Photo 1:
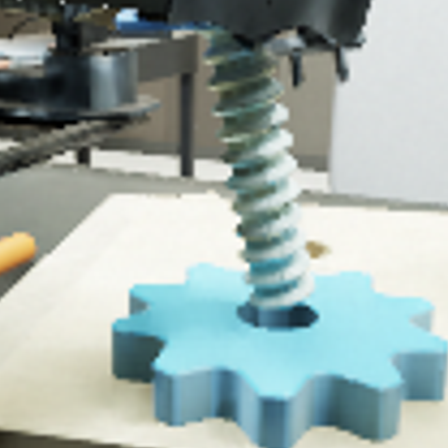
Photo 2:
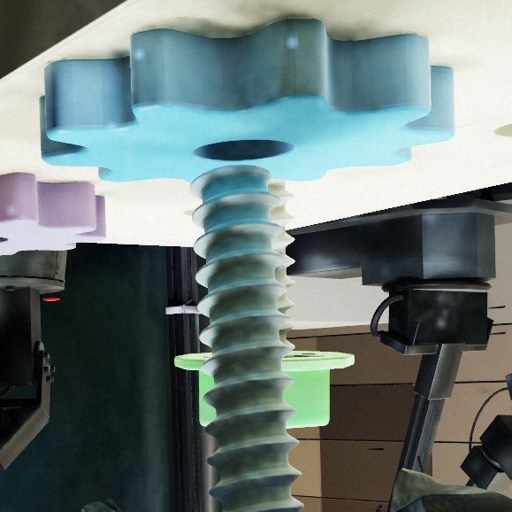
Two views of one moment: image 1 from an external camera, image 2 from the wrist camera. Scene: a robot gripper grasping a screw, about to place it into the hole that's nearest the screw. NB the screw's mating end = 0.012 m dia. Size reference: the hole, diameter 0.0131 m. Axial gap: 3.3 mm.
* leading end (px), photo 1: (282, 298)
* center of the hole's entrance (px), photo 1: (277, 313)
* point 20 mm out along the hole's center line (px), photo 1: (281, 194)
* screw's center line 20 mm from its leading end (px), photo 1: (262, 180)
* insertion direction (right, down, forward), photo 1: [0.00, 0.98, 0.22]
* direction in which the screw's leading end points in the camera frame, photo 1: [0.19, 0.95, 0.26]
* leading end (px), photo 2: (230, 176)
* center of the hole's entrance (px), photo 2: (243, 151)
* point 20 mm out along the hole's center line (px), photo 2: (248, 303)
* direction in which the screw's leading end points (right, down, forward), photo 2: [-0.06, -0.99, 0.16]
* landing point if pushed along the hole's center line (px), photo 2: (229, 151)
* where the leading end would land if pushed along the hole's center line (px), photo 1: (281, 317)
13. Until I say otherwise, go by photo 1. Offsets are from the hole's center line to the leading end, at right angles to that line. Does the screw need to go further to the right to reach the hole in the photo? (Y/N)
N
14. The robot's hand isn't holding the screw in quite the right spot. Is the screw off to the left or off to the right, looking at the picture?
It's off to the right.
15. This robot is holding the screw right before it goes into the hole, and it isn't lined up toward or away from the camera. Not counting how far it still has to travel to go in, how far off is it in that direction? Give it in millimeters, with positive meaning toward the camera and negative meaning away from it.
+1.7 mm
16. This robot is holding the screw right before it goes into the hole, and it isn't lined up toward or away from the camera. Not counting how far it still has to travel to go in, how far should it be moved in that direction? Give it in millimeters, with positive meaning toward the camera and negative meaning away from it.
-1.7 mm
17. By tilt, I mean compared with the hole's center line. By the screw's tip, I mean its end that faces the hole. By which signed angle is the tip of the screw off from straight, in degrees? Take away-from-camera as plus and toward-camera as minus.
+4°
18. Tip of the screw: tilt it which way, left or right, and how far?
11° to the left
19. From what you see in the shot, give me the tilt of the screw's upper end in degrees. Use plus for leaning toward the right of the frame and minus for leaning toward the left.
-11°
